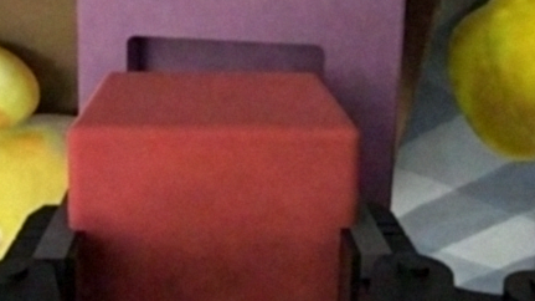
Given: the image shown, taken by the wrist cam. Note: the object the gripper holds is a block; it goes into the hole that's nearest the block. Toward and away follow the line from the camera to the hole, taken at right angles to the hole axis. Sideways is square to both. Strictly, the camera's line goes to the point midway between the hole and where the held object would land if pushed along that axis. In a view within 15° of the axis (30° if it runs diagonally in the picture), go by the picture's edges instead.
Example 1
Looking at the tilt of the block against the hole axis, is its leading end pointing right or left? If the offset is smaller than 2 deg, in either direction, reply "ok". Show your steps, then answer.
Leading end at (211, 174)
50 mm back along its center line: (213, 271)
If it were straight, that would be at (155, 274)
The difference has a component of 49.0 px right
At about 5.77 px/mm, that's 49.0 / 5.77 = 8.5 mm
Its rear end leans asin(8.5 / 50) = 10° that way, so its leading end points left
Answer: left
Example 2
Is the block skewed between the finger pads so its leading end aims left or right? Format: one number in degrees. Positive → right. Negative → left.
0
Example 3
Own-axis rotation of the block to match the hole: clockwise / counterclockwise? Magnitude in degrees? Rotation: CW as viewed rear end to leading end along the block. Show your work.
Across its leading end, its midline runs from (106, 174) to (313, 173)
Matched to the hole, that would run from (106, 173) to (313, 174)
So it's rolled about 0°
Answer: 0 deg
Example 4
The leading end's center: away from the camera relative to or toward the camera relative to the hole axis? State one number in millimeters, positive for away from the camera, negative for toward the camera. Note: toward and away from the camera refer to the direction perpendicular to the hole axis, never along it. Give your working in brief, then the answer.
Leading end at (211, 174), hole at (222, 138)
Gap along the axis ≈ 15.6 mm
Pushed straight in, it lands at (222, 153)
Its miss has a component of 12.5 px away from the camera
Scale that way ≈ 3.64 px/mm
Offset = 12.5 / 3.64 = 3.4 mm
Answer: 3.4
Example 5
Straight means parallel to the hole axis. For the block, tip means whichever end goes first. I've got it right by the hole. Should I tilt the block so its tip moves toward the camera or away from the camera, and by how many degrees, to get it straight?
Tip toward the camera, 6°
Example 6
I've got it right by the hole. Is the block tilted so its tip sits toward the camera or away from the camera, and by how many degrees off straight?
Tip away from the camera, 6°
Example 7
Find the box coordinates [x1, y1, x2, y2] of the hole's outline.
[126, 34, 325, 240]
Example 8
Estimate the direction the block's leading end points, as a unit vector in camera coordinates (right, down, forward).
[-0.07, -0.18, 0.98]
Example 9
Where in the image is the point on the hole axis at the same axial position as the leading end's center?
(210, 158)
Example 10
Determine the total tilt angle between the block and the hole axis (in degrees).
12
